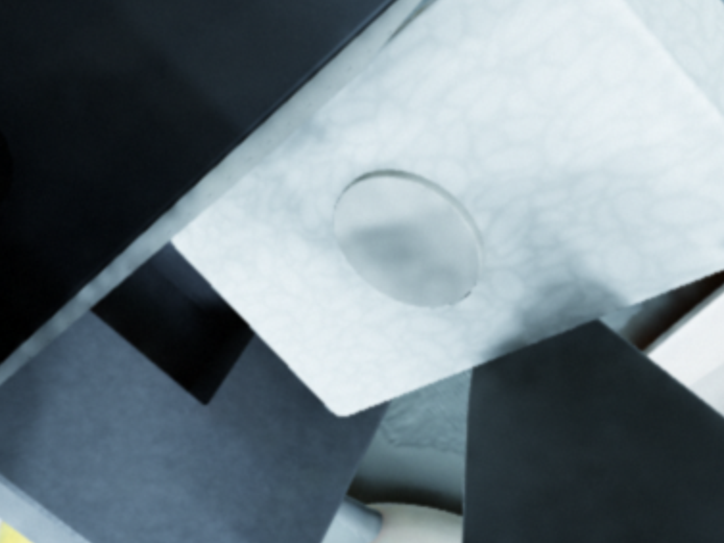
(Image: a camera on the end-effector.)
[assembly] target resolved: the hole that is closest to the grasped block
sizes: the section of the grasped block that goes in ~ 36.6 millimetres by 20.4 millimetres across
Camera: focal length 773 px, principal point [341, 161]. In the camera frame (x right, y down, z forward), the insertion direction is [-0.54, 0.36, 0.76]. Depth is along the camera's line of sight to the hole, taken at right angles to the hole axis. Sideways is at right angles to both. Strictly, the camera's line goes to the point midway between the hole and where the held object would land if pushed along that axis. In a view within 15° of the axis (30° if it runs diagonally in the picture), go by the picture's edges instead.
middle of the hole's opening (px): [162, 295]
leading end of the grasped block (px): [288, 286]
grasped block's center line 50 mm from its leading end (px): [532, 132]
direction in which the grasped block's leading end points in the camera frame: [-0.58, 0.45, 0.68]
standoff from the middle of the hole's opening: 33 mm
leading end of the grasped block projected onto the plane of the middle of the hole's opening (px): [200, 329]
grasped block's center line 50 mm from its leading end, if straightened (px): [523, 170]
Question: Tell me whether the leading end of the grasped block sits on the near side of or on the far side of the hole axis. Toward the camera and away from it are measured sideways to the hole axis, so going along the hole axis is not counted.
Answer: far side
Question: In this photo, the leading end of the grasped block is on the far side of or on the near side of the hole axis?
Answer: far side
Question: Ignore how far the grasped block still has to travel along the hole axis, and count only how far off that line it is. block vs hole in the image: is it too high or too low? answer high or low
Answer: low
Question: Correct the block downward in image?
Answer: No
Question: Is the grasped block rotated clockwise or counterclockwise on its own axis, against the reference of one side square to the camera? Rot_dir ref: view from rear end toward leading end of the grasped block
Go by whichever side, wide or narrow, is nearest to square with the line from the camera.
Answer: counterclockwise
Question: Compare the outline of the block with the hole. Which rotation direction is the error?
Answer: Clockwise
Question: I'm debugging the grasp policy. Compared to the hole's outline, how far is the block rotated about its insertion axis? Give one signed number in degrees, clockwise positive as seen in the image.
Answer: 7°
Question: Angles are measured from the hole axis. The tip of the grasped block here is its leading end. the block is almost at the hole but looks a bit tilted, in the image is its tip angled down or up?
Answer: its tip is angled down.
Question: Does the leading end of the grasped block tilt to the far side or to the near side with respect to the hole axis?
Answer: near side
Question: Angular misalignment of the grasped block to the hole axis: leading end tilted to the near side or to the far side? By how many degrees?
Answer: near side, 6 deg
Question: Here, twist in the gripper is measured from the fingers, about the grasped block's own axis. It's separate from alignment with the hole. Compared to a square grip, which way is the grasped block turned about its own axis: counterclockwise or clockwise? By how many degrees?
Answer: clockwise, 5 deg
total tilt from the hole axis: 7 deg
